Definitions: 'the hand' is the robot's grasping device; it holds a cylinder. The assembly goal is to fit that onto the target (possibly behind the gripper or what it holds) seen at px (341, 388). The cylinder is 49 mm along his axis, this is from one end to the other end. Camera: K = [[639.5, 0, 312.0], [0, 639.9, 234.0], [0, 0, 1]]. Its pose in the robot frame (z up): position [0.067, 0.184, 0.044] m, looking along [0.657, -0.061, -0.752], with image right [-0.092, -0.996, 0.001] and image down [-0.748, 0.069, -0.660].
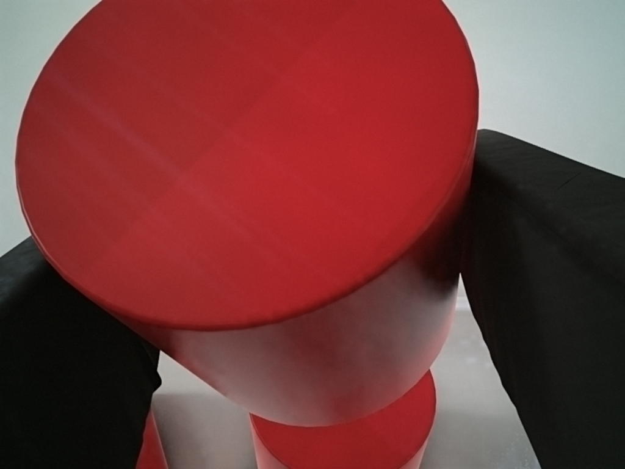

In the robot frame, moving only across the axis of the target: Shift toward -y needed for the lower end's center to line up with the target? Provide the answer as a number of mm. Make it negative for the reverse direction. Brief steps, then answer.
Move to the right ≈ 5.8 mm, along [-0.15, -0.99, 0.00]
Move away from the viewer ≈ 10.6 mm, along [0.99, -0.15, 0.00]
y: 5.8 × -0.99 + 10.6 × -0.15 = -7.3 mm
Answer: 7.3
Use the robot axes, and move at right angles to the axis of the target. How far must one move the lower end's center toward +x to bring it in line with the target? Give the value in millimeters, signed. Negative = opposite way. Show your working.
Move to the right ≈ 5.8 mm, along [-0.15, -0.99, 0.00]
Move away from the viewer ≈ 10.6 mm, along [0.99, -0.15, 0.00]
x: 5.8 × -0.15 + 10.6 × 0.99 = 9.6 mm
Answer: 9.6
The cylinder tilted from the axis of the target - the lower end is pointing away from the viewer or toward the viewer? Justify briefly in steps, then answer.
Lower end at (315,284)
30 mm back along its center line: (277,196)
If it were straight, that would be at (316,143)
The difference has a component of 45.4 px toward the viewer
At about 5.53 px/mm, that's 45.4 / 5.53 = 8.2 mm
Its back end leans asin(8.2 / 30) = 16° that way, so its lower end points away from the viewer
Answer: away
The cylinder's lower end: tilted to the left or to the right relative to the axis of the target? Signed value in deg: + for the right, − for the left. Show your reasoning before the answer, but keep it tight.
Lower end at (315,284)
30 mm back along its center line: (277,196)
If it were straight, that would be at (316,143)
The difference has a component of 35.0 px to the left
At about 8.02 px/mm, that's 35.0 / 8.02 = 4.4 mm
Its back end leans asin(4.4 / 30) = 8° that way, so its lower end points to the right
Answer: 8
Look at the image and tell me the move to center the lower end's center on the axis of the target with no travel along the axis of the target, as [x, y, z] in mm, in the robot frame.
[9.7, -7.3, 0.0]
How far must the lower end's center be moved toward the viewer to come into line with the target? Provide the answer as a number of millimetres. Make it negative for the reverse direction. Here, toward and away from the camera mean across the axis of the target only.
-10.6
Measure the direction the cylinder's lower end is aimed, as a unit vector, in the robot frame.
[0.25, -0.18, -0.95]
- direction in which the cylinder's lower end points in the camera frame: [0.16, 0.43, 0.89]
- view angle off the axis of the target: 28°
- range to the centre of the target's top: 15.7 cm
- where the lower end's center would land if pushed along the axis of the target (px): (314,429)
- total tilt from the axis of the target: 18°
